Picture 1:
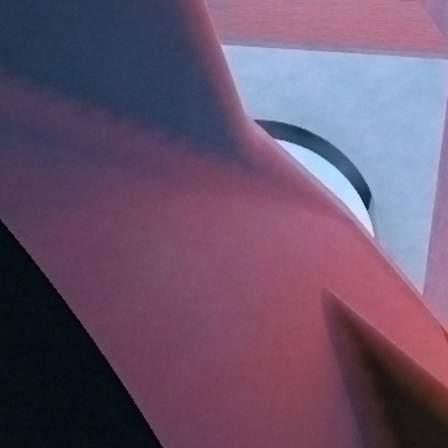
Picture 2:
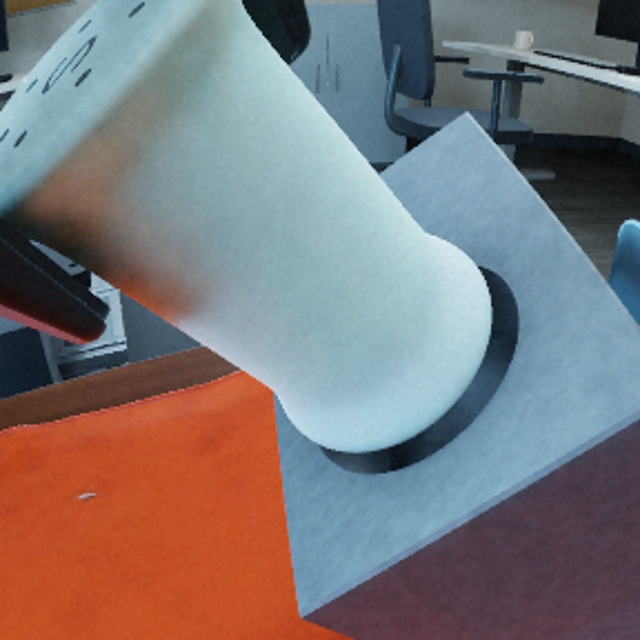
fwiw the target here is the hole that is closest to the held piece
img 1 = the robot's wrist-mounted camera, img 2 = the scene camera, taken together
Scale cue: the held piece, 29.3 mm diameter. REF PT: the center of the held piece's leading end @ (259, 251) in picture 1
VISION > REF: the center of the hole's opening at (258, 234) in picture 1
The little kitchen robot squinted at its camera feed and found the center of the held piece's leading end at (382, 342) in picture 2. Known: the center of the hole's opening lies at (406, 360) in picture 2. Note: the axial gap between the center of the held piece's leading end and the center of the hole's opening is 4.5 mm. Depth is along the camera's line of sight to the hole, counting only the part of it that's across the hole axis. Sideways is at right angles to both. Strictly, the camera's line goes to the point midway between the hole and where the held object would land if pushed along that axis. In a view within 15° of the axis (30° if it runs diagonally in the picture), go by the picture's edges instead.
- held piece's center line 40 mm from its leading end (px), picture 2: (144, 129)
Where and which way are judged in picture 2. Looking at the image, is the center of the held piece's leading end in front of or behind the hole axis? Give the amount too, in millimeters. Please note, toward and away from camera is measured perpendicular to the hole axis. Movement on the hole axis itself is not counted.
0 mm
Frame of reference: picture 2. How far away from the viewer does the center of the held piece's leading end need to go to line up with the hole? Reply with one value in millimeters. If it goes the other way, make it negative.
0
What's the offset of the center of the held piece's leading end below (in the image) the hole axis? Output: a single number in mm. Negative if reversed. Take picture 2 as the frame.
0
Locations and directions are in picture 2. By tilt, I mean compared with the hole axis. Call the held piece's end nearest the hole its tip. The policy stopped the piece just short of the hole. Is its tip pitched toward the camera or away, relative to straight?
Its tip is pitched away from the camera.
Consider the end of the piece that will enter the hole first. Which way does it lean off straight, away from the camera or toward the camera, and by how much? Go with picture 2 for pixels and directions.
Away from the camera, 12°
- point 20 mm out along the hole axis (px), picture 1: (245, 311)
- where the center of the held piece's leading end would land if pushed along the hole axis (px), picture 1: (262, 236)
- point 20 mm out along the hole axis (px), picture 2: (300, 263)
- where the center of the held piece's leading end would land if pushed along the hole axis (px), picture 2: (403, 361)
